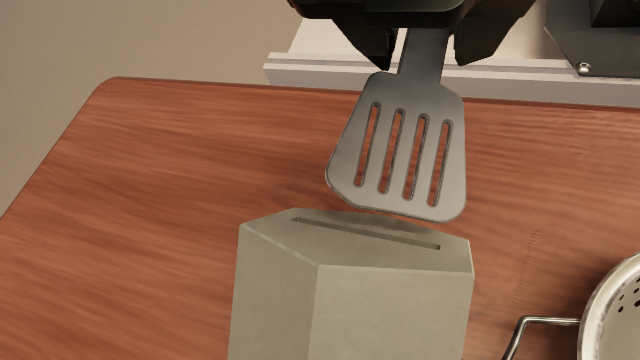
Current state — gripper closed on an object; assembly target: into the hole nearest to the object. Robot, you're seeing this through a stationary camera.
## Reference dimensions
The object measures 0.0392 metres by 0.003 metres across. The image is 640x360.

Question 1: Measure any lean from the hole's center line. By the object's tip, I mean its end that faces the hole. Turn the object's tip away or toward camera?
away

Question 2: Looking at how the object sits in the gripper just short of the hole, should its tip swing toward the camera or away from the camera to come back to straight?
Its tip should swing 18.4° away from the camera.

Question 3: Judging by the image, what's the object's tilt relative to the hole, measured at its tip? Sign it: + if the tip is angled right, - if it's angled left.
-5.1°

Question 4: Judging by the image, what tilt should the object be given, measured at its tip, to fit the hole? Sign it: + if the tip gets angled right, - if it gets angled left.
5.1°

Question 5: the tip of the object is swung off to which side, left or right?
left

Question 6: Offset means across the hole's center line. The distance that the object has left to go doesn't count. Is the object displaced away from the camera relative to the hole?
No

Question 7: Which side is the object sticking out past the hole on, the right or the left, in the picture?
right
